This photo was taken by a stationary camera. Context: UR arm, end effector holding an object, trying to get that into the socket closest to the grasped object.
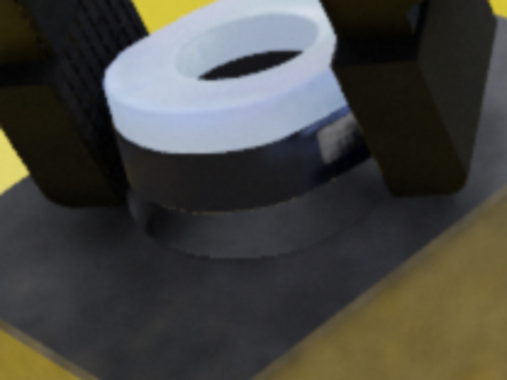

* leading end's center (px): (269, 140)
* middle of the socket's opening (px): (281, 157)
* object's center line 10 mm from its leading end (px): (245, 45)
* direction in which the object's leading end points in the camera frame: [0.26, 0.85, 0.47]
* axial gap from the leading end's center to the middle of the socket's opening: 3.5 mm
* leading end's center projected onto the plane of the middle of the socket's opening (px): (278, 170)
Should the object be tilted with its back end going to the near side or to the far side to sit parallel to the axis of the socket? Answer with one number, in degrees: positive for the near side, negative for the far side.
8
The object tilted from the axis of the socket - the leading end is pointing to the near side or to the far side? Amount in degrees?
near side, 8 degrees
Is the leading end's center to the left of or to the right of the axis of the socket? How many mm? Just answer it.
left, 0.7 mm
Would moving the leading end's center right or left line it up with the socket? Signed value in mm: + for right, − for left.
0.7
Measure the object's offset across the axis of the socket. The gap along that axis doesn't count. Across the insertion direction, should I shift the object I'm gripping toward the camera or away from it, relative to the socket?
I should shift it away from the camera.
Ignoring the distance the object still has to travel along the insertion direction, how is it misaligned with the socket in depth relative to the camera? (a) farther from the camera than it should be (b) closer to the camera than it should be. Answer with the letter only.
b
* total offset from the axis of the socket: 2.1 mm
